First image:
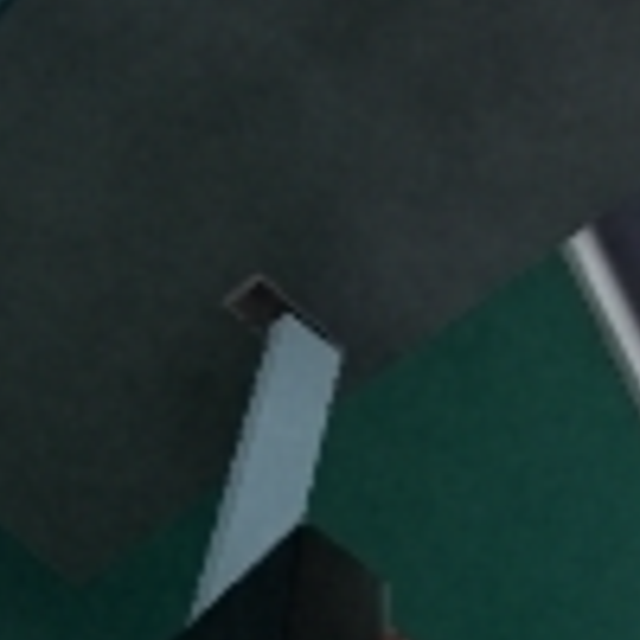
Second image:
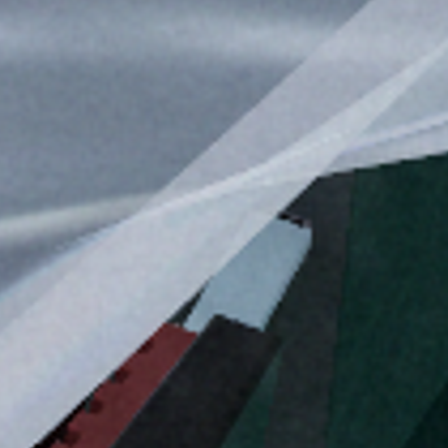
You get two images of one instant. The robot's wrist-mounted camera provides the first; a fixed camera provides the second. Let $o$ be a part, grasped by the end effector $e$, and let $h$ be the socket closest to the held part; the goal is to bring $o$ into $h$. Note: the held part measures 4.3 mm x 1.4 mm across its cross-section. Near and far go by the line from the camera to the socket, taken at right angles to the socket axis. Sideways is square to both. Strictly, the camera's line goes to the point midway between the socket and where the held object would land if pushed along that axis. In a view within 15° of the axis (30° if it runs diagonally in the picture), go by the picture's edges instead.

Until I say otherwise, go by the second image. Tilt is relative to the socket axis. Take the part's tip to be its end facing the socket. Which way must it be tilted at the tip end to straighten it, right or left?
right

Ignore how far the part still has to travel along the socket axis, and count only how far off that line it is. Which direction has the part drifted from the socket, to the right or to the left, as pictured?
It has drifted to the right.

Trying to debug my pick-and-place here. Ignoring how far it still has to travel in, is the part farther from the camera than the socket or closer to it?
Closer
